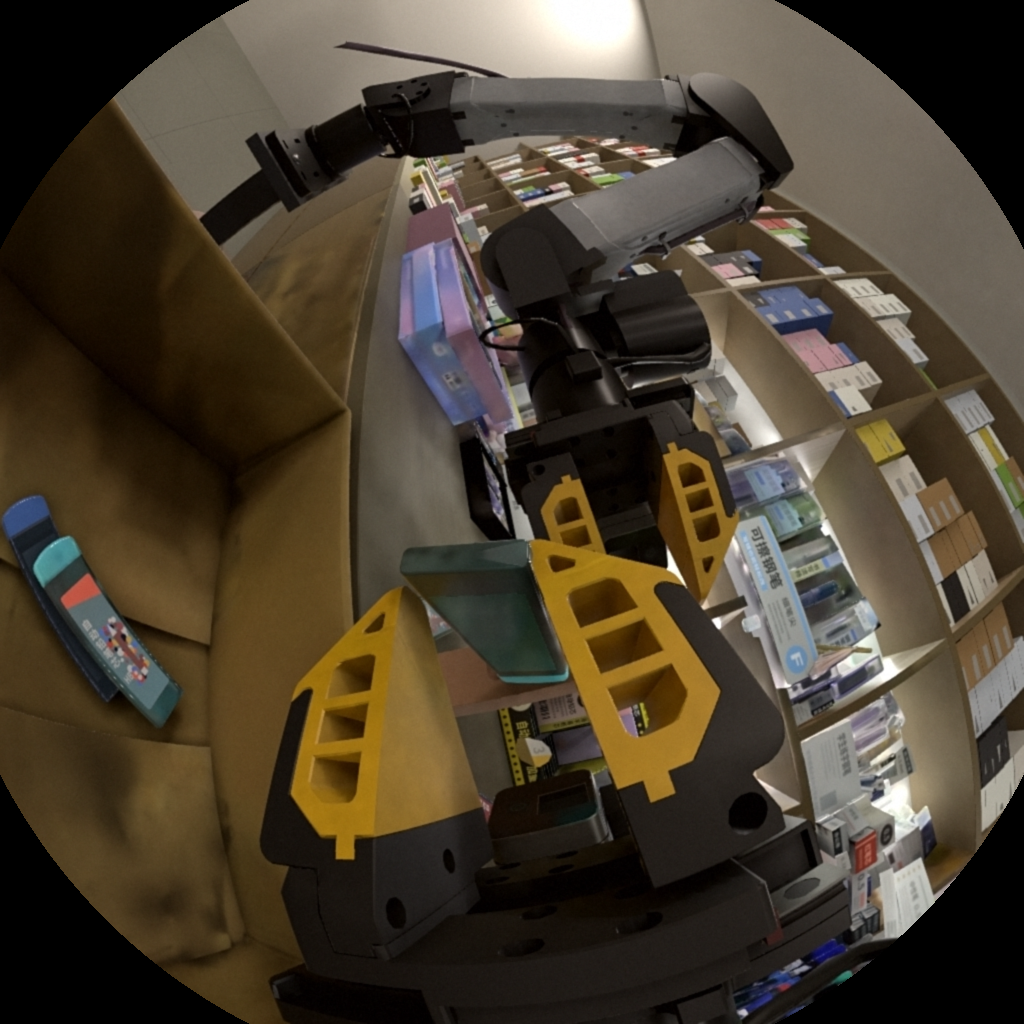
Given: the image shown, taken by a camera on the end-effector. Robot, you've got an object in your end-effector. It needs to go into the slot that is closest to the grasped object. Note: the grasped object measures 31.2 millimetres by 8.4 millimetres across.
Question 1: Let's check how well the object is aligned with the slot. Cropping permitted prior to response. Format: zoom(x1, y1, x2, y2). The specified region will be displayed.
zoom(390, 540, 690, 840)
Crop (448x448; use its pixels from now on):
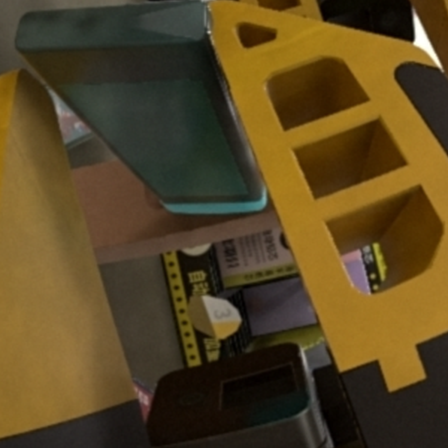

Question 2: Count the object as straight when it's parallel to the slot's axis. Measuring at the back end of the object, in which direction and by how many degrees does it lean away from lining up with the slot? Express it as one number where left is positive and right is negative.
-6°

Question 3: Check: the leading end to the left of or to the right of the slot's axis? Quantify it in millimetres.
10.8 mm right

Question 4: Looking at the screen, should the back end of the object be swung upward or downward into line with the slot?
downward

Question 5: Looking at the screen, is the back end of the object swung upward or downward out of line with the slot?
upward

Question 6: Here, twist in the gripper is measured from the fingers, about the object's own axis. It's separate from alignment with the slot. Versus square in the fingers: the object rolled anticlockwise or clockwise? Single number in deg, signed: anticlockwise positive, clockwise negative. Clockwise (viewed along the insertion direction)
-16

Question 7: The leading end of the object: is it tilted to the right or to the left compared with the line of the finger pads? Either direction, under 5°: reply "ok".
ok

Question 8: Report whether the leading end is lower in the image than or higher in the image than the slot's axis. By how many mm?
8.3 mm lower

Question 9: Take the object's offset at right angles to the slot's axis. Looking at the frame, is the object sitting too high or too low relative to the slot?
Too low

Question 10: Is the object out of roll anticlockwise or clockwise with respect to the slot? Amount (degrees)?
11° clockwise

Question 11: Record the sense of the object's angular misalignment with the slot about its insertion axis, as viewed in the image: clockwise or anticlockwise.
clockwise
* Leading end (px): [218, 201]
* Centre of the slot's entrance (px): [193, 184]
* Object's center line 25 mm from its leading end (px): [205, 181]
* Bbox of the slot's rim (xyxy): [142, 154, 246, 211]
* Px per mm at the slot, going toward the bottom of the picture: 2.8
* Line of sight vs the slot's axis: 20°
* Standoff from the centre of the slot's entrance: 9.0 mm
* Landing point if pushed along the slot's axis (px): [224, 205]
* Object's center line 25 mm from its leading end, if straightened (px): [196, 187]
